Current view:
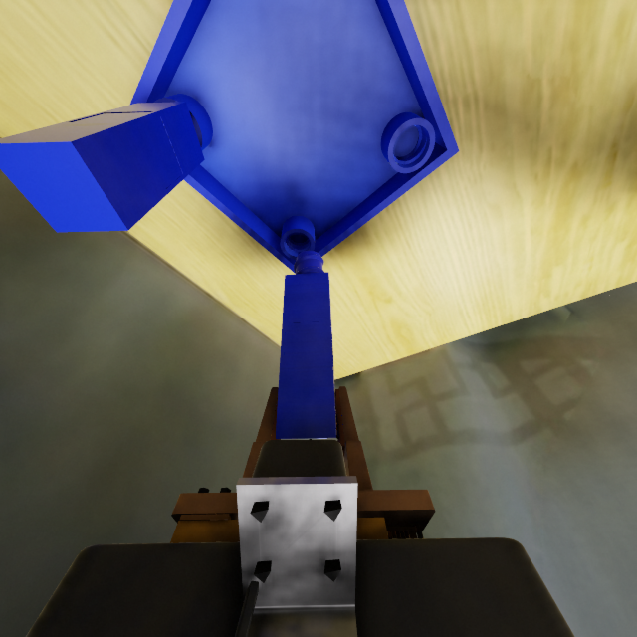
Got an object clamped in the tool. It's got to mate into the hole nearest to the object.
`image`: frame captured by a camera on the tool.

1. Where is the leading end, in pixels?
[309, 259]
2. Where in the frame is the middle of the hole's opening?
[297, 245]
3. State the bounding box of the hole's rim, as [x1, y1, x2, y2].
[284, 232, 310, 256]
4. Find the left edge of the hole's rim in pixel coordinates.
[283, 244]
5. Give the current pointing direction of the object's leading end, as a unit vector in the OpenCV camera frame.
[-0.02, -0.89, 0.46]
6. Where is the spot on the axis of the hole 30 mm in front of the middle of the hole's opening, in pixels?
[296, 264]
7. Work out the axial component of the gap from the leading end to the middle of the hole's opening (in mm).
39.1
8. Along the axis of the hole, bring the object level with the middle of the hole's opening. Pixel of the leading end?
[309, 234]
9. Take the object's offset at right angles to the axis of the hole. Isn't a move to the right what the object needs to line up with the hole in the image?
No
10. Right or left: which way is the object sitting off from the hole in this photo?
right
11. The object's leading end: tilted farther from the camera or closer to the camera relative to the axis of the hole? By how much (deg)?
15 degrees closer
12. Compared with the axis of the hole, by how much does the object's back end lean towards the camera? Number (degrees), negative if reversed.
-15
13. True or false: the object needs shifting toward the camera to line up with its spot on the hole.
False
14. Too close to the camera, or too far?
Too close.
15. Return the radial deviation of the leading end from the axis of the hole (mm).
15.4
